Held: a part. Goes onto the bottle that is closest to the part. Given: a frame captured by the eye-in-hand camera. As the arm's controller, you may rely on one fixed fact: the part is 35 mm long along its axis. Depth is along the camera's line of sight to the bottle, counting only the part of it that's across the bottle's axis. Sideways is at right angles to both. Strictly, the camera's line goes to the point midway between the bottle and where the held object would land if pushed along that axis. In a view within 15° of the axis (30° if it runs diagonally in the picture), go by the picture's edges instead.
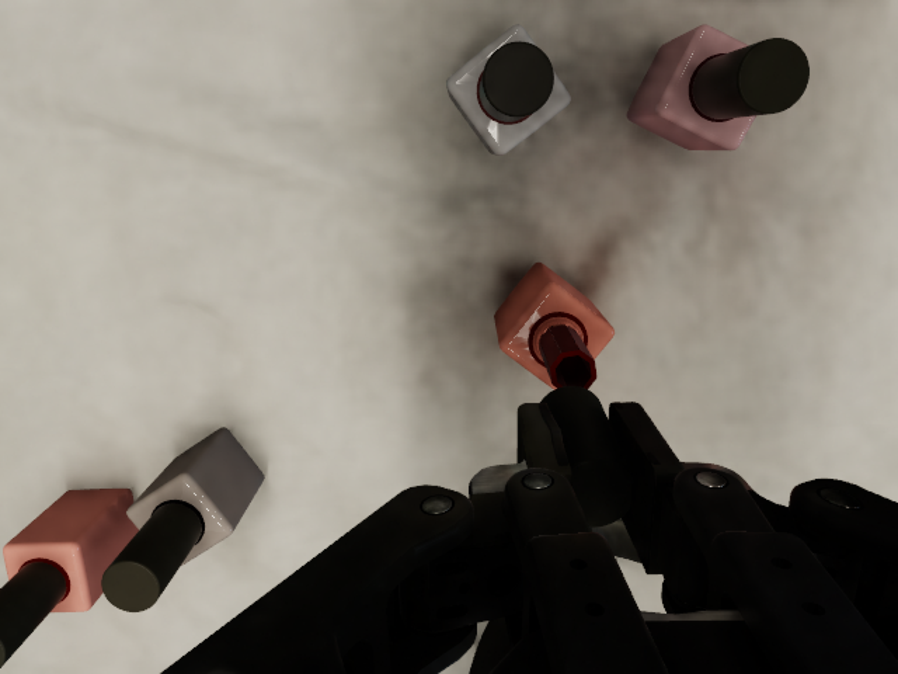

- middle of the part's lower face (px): (569,415)
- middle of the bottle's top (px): (573,372)
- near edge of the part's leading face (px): (556,388)
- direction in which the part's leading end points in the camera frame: [0.00, -0.37, 0.93]
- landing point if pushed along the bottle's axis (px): (562,399)
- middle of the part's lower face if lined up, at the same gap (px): (580,387)

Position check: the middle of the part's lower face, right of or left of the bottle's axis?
left

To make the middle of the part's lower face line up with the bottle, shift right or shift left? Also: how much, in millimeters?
5.4 mm right

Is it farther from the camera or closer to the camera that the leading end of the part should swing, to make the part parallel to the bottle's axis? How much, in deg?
7° farther

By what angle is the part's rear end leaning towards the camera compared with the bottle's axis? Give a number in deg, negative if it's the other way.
-7

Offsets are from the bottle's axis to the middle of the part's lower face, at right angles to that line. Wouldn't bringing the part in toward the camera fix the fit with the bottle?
Yes

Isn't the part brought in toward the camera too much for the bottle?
No
